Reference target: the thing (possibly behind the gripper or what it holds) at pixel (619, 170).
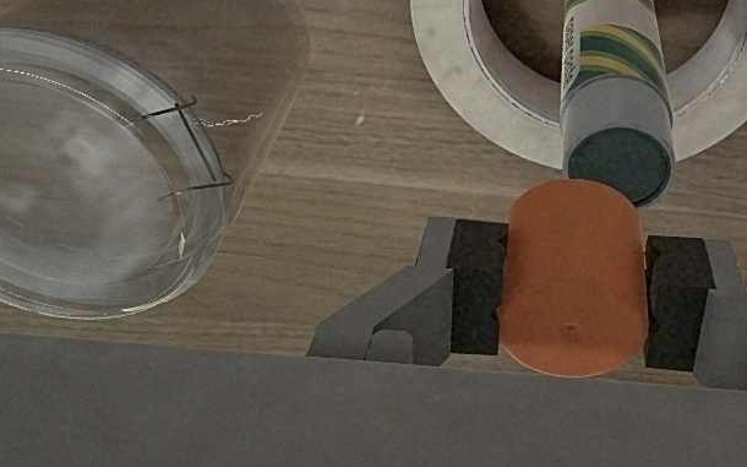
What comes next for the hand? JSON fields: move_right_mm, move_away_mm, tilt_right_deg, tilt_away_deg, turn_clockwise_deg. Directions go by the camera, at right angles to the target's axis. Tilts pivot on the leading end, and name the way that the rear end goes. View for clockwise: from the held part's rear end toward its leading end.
{"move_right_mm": 9.6, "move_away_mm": 0.7, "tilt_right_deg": 0, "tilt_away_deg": -5, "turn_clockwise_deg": 0}
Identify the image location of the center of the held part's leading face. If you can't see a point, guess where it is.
(573, 230)
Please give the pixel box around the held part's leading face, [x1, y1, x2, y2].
[505, 178, 642, 276]
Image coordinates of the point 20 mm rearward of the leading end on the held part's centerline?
(571, 312)
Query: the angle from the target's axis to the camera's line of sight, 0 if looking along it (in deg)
37°
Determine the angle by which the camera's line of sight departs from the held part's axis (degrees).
45°
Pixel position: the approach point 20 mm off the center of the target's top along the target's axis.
(622, 232)
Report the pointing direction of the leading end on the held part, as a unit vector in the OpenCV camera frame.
[0.05, -0.58, 0.81]
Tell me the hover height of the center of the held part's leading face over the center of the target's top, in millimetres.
20.0 mm
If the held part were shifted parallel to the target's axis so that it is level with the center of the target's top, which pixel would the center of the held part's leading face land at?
(574, 168)
